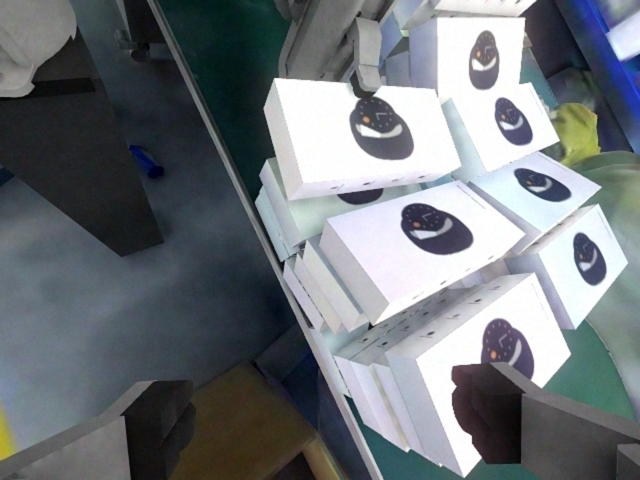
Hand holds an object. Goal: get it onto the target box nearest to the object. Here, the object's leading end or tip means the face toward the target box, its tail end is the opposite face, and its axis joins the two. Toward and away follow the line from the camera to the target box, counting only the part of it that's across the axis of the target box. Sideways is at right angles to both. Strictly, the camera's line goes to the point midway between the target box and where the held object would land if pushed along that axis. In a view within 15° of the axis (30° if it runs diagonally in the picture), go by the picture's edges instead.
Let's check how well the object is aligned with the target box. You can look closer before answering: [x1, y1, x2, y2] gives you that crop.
[160, 0, 510, 350]
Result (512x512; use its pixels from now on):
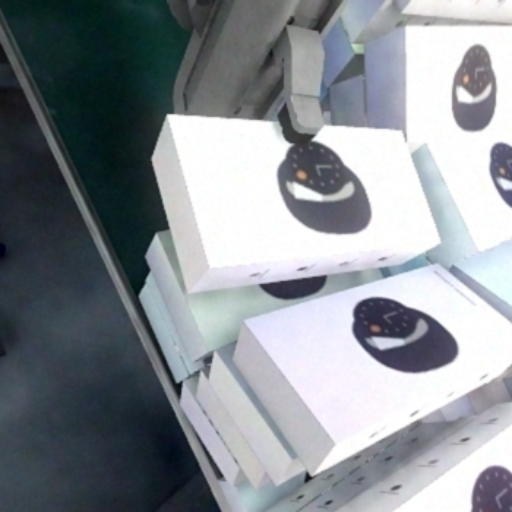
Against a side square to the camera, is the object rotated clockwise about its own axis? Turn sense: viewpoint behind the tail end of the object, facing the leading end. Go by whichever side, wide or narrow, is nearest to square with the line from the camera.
yes
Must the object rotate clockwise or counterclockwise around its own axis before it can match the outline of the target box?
counterclockwise
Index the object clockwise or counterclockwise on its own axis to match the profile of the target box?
counterclockwise
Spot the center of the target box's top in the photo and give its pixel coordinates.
(285, 260)
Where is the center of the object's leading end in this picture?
(290, 218)
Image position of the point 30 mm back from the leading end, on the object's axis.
(318, 190)
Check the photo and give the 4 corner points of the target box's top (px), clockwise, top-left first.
(155, 231), (343, 190), (385, 282), (208, 352)
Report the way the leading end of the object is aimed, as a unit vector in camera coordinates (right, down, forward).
[-0.40, 0.22, 0.89]
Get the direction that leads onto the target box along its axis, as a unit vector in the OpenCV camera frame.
[-0.41, 0.22, 0.89]
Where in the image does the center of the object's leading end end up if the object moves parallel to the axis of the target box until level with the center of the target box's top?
(269, 239)
